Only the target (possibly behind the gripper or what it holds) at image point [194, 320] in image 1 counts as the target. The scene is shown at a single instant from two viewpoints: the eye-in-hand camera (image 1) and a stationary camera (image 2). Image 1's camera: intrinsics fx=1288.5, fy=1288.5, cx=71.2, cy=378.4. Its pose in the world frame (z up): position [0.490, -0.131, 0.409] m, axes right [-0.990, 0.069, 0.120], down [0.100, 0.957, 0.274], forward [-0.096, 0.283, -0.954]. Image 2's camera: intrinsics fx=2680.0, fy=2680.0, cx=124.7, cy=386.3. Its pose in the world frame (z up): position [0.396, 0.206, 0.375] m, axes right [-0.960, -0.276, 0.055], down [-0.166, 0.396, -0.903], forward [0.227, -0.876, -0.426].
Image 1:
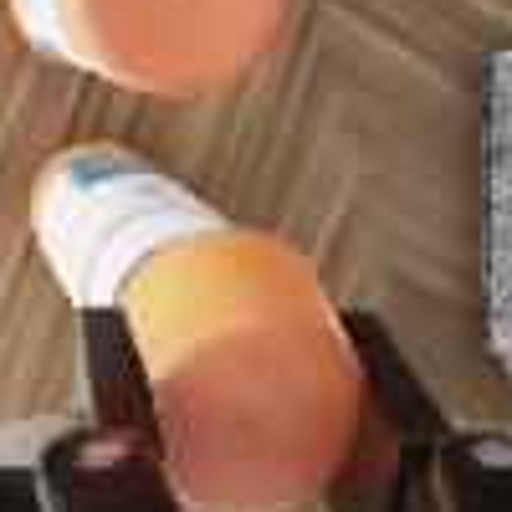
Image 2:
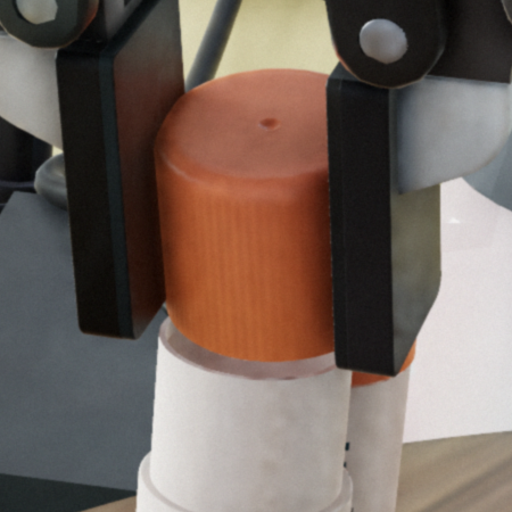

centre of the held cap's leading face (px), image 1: [220, 324]
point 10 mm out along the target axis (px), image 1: [210, 338]
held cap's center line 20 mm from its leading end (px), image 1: [246, 401]
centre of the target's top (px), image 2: [256, 337]
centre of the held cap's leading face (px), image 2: [279, 295]
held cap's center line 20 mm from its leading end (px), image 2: [271, 155]
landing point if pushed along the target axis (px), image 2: [275, 338]
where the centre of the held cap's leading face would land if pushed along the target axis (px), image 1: [210, 314]
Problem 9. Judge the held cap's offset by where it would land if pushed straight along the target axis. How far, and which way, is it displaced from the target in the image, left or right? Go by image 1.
2.2 mm right
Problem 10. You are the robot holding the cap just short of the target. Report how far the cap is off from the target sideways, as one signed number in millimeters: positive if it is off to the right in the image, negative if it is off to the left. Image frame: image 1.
+2.2 mm
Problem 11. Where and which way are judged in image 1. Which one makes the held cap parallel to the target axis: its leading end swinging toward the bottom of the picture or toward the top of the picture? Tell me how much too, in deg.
down, 13.7°
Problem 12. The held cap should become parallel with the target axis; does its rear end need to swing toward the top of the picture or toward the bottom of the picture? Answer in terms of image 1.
up
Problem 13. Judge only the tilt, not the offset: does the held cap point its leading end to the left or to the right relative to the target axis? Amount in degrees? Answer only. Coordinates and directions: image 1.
right, 3.4°
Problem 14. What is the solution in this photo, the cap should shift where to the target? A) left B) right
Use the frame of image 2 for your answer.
A
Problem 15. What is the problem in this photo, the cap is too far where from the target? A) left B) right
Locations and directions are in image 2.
B
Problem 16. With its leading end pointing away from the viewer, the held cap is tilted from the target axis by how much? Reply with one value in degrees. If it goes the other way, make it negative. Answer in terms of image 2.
+12.4
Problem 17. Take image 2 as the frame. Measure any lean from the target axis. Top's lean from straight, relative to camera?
12.4° toward the camera.
